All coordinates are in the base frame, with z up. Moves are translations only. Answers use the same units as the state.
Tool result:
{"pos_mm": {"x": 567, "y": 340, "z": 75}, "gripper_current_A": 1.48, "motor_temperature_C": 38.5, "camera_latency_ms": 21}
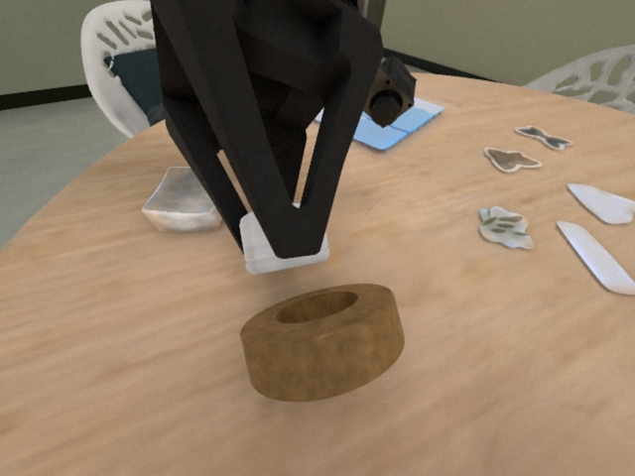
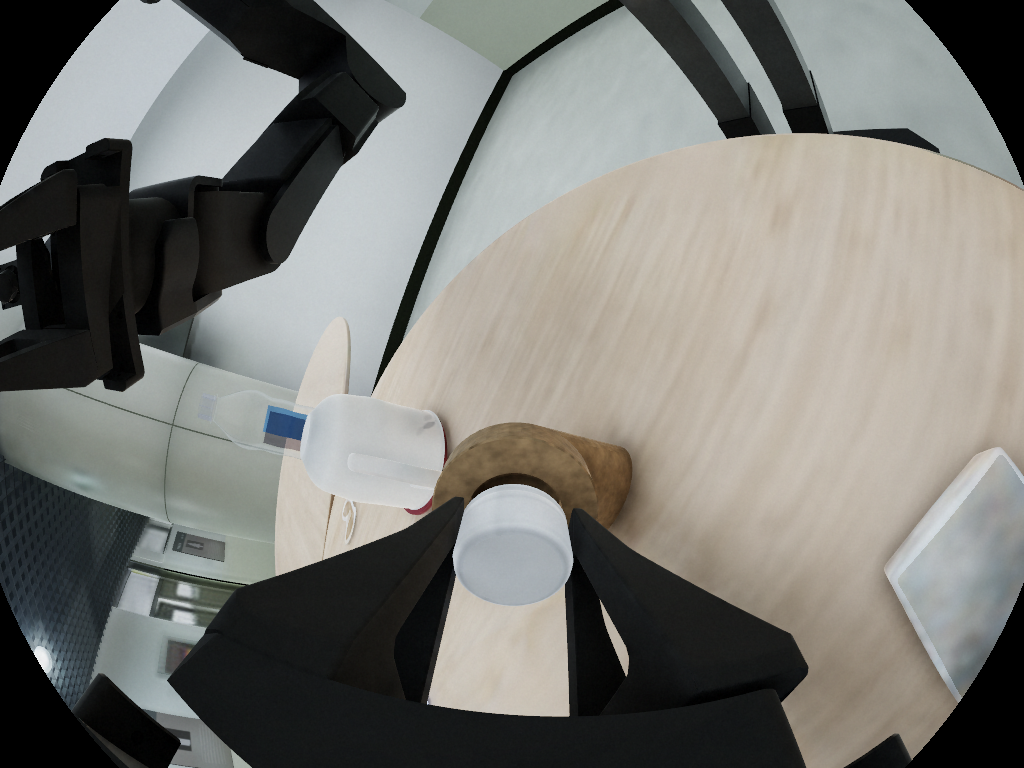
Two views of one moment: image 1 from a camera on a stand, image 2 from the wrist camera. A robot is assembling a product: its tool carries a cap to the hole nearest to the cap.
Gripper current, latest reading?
1.48 A
